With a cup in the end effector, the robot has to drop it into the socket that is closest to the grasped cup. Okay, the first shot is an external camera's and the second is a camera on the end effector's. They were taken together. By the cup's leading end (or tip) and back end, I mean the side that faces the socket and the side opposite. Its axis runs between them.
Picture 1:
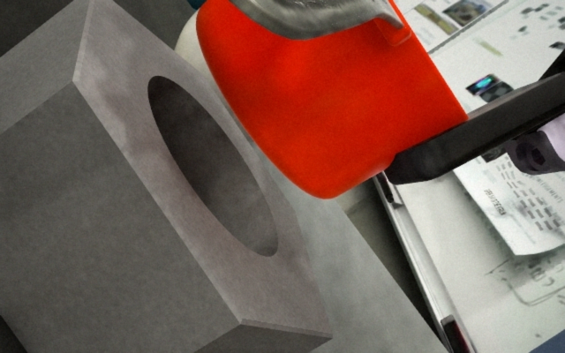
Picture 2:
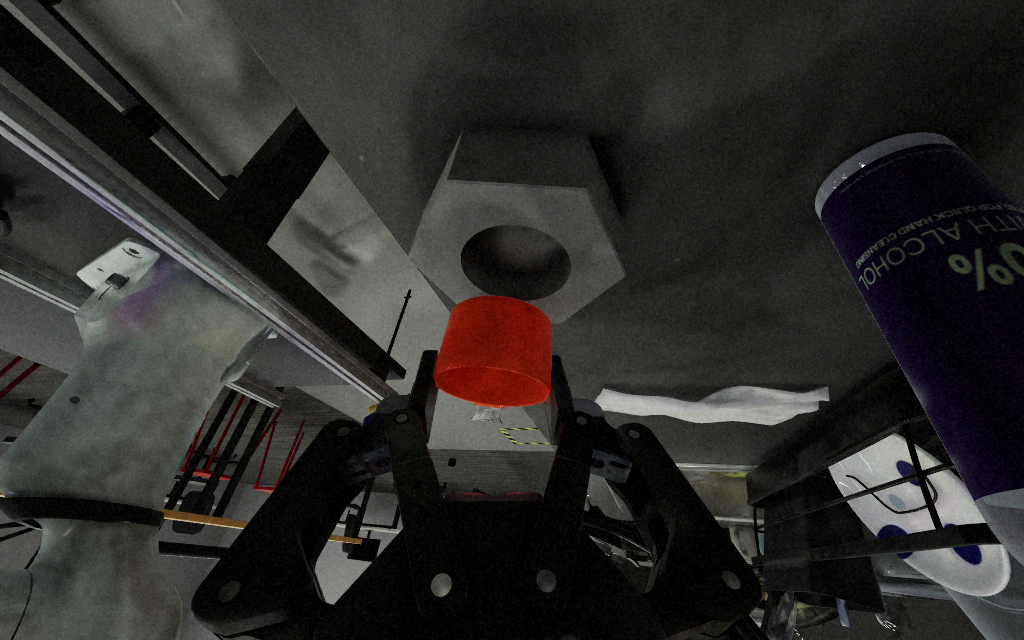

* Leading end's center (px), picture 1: (264, 107)
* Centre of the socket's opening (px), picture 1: (217, 164)
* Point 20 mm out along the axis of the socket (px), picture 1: (282, 121)
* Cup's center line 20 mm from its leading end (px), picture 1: (338, 55)
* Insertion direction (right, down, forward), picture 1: [-0.82, 0.54, 0.20]
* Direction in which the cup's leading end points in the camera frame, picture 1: [-0.81, 0.53, 0.27]
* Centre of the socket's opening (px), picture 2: (515, 267)
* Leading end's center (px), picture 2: (501, 321)
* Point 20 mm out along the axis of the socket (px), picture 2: (511, 300)
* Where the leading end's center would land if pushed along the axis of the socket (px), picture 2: (506, 288)
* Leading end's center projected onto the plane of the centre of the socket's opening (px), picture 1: (189, 158)

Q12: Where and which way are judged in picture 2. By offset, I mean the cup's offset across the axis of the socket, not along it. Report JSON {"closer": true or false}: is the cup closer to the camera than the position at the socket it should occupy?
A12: {"closer": false}

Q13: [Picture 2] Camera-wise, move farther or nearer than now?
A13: Nearer

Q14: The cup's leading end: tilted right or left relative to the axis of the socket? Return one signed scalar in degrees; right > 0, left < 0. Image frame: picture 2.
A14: 0.0

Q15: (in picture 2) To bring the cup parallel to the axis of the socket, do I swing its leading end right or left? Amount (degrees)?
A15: 0.0°

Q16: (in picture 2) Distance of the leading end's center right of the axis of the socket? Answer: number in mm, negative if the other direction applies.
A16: -3.2

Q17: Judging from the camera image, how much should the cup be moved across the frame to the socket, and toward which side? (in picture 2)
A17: 3.2 mm toward the right

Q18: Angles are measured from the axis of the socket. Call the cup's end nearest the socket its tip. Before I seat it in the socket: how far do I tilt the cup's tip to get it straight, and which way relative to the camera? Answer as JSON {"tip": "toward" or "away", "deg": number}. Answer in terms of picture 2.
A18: {"tip": "away", "deg": 4.5}

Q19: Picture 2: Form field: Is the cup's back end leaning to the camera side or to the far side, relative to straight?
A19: The back end leans 4.5° to the far side.
